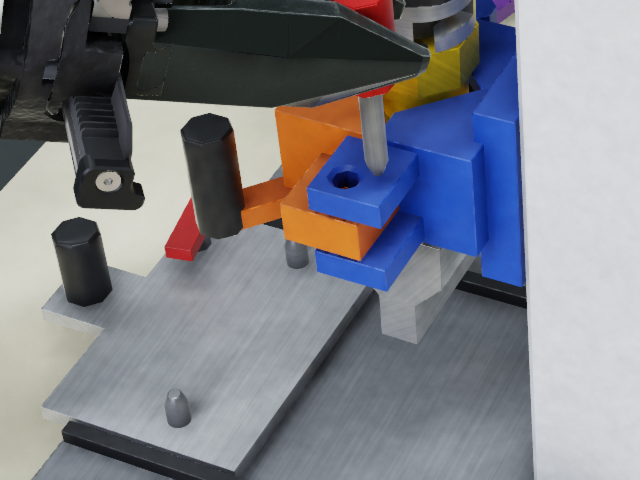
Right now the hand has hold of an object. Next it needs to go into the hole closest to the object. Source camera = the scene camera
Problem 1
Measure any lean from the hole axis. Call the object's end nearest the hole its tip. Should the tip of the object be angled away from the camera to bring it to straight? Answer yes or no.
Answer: no
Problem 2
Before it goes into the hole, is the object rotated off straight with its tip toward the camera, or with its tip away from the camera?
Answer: It's rotated with its tip away from the camera.
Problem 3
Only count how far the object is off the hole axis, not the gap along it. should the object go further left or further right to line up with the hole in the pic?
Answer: further left
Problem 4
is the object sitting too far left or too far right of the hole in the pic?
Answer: too far right
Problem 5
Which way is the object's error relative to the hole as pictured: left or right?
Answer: Right
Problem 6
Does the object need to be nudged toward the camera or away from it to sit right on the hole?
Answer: Away from it
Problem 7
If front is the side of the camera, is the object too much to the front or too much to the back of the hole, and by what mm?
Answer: Too much to the front, 1.3 mm.
